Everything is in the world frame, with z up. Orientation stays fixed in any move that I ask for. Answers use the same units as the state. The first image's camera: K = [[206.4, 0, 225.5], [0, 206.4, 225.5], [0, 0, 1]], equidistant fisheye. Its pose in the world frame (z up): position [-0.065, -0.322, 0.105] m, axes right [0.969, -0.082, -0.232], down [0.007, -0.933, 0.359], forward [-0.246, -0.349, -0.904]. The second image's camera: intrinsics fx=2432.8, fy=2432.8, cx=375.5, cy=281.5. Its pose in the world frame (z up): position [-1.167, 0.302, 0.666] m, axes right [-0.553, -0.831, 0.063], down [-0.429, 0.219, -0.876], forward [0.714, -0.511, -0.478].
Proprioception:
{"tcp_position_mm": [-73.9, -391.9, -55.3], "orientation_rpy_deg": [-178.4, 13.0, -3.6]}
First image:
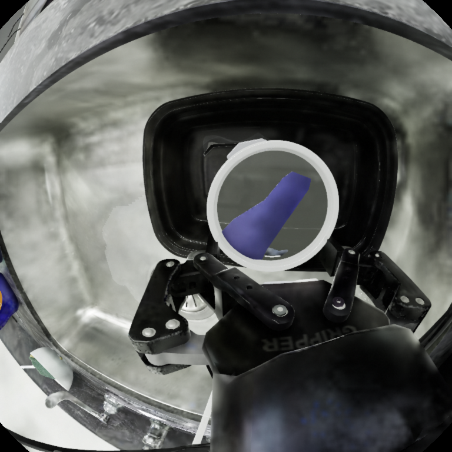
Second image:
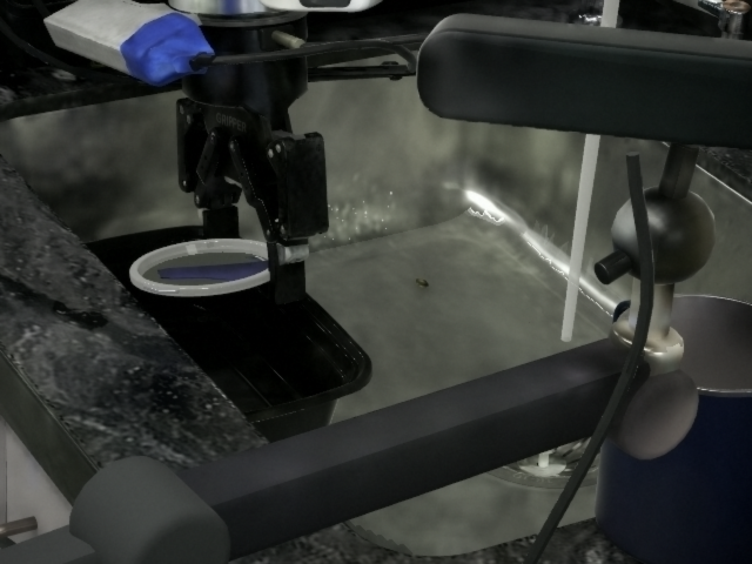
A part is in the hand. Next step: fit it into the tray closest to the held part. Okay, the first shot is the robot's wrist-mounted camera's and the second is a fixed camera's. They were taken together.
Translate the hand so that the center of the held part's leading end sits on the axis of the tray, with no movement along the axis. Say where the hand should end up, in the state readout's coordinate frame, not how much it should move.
[-78.0, -378.0, -55.3]
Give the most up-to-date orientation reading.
[-178.4, 13.0, -3.6]
